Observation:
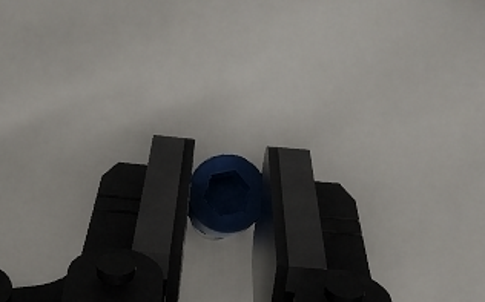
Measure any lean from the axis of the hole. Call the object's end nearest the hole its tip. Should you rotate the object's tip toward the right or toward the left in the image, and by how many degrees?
Toward the right, 4°
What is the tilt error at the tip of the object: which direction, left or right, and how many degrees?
Left, 4°
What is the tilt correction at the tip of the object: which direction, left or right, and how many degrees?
Right, 4°
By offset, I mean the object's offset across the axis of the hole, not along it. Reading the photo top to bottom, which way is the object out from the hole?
Toward the top
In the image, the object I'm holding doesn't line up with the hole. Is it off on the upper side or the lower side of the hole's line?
upper
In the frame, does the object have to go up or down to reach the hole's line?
It has to go down in the frame.
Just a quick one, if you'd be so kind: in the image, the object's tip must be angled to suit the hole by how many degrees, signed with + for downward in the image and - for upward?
-16°
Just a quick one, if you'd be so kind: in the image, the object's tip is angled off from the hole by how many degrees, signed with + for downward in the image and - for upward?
+16°
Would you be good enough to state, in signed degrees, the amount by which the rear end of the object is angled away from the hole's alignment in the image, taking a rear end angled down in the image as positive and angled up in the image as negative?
-16°
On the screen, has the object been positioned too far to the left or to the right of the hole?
It has been positioned too far to the left.
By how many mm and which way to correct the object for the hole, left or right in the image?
1 mm right
